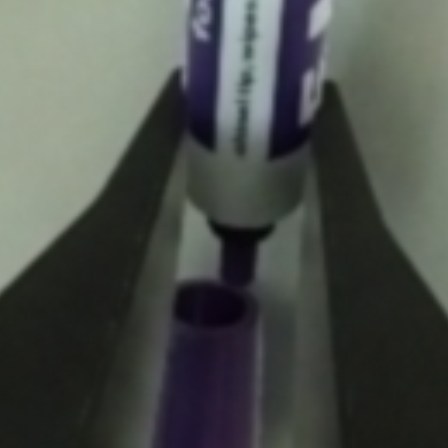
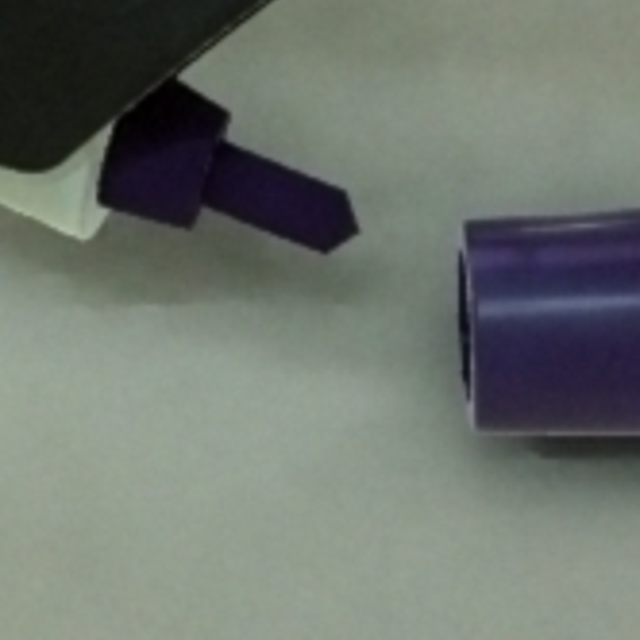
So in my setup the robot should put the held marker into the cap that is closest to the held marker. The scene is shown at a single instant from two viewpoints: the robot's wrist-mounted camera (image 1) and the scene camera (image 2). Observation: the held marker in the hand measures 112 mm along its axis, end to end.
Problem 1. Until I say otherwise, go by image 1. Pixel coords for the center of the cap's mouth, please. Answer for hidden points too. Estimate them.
(207, 305)

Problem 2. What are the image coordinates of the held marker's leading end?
(236, 282)

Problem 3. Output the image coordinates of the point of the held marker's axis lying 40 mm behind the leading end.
(255, 50)

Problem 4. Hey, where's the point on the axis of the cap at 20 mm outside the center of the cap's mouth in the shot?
(219, 173)

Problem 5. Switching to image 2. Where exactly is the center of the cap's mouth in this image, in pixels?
(464, 326)

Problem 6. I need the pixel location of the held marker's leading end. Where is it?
(361, 232)

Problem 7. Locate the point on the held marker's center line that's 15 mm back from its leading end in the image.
(172, 155)

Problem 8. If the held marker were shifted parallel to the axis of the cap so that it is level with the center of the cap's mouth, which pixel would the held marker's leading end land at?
(458, 234)

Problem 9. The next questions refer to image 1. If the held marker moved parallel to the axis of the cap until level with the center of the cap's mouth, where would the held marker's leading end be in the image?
(231, 332)

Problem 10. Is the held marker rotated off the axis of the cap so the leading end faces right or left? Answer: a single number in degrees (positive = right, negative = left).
+1

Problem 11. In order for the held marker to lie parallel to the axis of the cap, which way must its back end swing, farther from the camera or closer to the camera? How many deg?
farther, 19°

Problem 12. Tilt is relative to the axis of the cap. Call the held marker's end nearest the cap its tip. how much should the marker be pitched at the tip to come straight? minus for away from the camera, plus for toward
+19°

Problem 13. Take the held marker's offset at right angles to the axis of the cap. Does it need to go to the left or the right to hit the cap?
left

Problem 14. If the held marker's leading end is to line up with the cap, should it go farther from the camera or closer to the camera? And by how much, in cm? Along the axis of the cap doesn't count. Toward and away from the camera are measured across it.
farther, 0.59 cm
